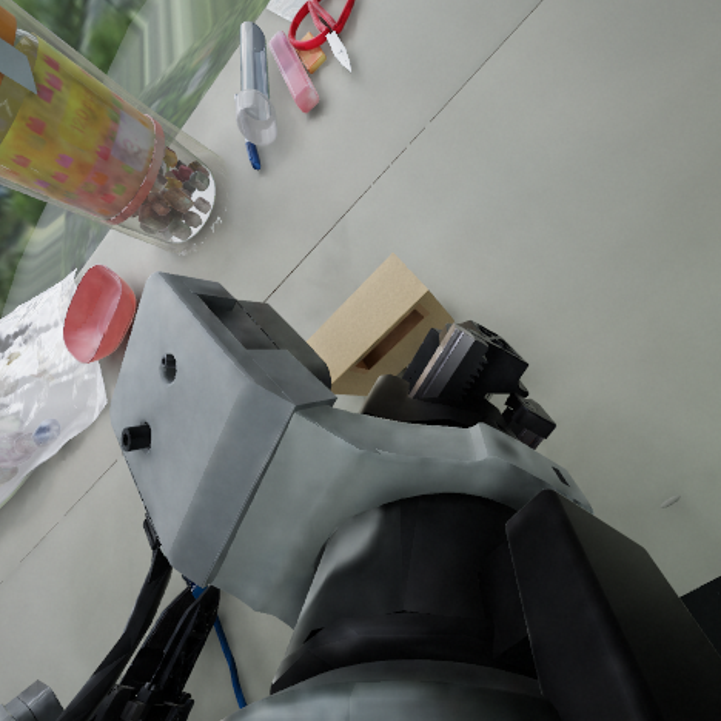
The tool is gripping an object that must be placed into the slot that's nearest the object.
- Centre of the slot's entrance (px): (390, 341)
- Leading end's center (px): (414, 369)
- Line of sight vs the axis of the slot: 64 degrees
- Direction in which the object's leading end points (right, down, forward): [-0.71, -0.56, 0.42]
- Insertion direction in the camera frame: [-0.59, -0.72, 0.36]
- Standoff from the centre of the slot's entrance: 33 mm
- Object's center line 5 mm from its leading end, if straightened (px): (419, 375)
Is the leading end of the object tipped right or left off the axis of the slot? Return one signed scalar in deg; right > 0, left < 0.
-11
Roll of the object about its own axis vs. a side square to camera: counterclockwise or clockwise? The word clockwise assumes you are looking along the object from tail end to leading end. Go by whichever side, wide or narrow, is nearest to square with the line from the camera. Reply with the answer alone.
Counterclockwise
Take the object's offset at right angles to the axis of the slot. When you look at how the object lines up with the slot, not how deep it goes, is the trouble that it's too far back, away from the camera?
No
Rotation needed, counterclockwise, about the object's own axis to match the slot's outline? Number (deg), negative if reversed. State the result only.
-13
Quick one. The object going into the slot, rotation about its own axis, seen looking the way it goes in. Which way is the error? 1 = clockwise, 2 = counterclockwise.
2
